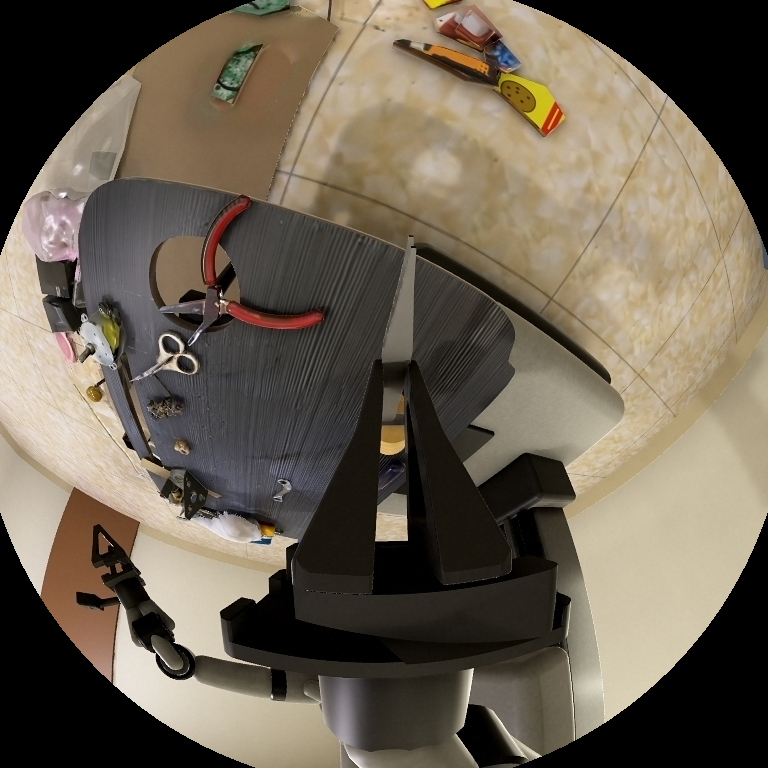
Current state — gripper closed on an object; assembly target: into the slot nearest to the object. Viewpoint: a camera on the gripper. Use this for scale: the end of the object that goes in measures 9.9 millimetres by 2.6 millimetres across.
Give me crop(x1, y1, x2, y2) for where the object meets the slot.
crop(350, 360, 450, 460)
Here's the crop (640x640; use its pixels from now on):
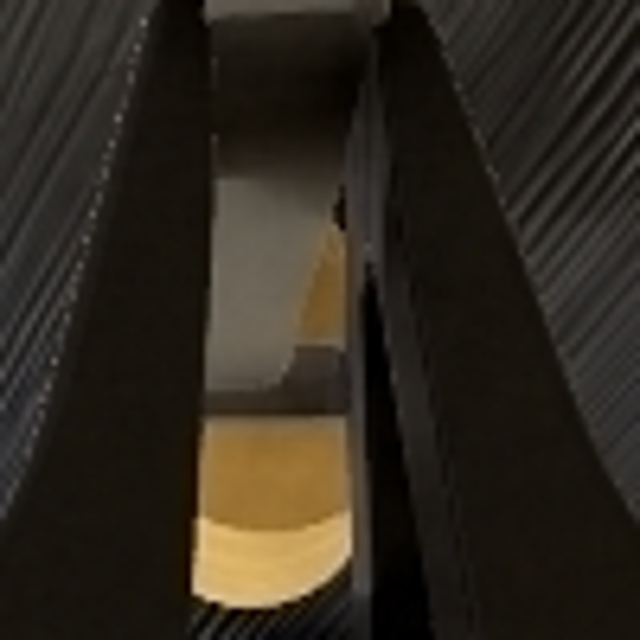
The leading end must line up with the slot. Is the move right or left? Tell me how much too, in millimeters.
2.8 mm right
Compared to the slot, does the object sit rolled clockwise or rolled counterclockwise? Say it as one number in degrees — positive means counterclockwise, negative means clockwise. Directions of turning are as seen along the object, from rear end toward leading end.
2
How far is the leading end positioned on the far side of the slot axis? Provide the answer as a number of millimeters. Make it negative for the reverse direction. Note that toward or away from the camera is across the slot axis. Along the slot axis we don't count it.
0.2
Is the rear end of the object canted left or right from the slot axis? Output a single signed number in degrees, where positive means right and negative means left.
0
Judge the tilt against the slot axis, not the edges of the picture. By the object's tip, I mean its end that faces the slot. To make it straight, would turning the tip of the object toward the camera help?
No
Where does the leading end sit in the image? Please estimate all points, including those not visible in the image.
(237, 374)
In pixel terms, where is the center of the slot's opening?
(267, 382)
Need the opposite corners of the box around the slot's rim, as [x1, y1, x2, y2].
[188, 345, 346, 419]
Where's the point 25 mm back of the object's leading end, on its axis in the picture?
(253, 263)
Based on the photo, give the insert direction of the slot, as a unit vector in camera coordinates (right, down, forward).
[-0.02, 0.39, 0.92]
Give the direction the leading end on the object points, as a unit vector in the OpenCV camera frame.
[-0.04, 0.46, 0.89]
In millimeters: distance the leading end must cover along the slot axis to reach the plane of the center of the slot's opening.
0.5 mm
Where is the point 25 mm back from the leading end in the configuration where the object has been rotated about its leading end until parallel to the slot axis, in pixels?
(247, 286)
